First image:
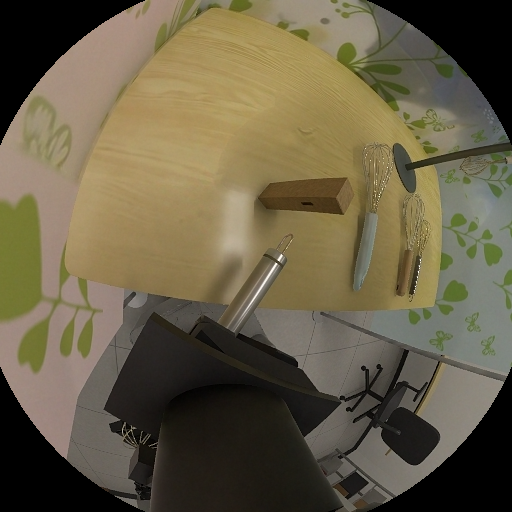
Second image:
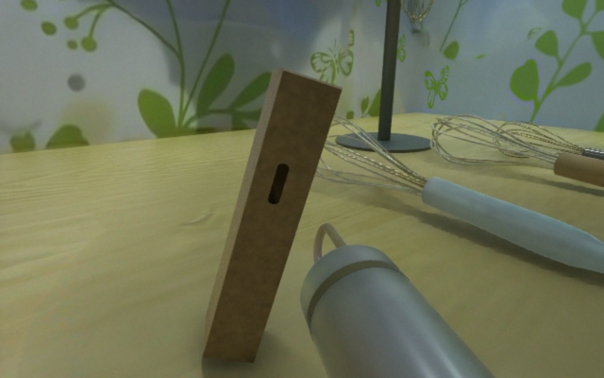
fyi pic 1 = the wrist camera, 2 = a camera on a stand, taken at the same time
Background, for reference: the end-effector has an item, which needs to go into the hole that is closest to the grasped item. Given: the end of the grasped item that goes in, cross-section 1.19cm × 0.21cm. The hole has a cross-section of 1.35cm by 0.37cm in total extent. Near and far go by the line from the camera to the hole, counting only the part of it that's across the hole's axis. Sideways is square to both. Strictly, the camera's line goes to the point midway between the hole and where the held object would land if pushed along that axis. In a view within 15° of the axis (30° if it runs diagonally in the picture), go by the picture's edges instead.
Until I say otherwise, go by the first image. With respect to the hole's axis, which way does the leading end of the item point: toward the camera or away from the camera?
toward
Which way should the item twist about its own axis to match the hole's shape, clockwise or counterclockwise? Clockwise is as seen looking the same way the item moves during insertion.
clockwise
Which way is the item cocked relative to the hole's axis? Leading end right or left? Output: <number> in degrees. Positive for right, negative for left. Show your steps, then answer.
Leading end at [291, 233]
50 mm back along its center line: [258, 283]
If it were straight, that would be at [257, 282]
The difference has a component of 1.6 px right
At about 1.26 px/mm, that's 1.6 / 1.26 = 1.3 mm
Its tail end leans asin(1.3 / 50) = 1° that way, so its leading end points left
=> -1
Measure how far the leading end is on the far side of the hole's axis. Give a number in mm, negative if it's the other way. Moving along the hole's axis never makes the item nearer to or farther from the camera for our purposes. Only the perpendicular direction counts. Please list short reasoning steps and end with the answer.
The first image: leading end at [291, 233], hole at [307, 203]
The second image: leading end at [317, 237], hole at [278, 184]
Let g be the gap along the axis, d the offset away from the first image's camera, and s the offset to the right in the first image
s ≈ 3.4 mm
In the first image it looks 28.4 mm out along the axis: 0.84 g + 0.55 d - 0.01 s = 28.4
In the second image it looks 15.5 mm out along the axis: 0.32 g + 0.95 d - 0.02 s = 15.5
Solving: g = 29.7 mm, d = 6.4 mm
=> 6.4
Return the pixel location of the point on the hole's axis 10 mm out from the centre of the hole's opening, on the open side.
[301, 211]
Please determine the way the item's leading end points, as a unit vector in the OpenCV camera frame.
[0.56, -0.81, 0.16]
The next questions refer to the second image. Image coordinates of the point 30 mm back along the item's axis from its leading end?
[366, 318]
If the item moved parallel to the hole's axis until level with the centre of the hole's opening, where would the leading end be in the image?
[296, 197]
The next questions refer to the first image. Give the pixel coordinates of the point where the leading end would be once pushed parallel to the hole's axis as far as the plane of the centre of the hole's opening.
[308, 209]
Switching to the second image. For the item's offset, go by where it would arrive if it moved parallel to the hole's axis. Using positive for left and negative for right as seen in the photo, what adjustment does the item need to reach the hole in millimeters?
+3.2 mm
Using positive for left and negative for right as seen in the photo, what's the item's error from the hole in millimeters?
-3.2 mm
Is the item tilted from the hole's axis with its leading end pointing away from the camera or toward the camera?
toward
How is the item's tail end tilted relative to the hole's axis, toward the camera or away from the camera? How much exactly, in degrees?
away, 3°
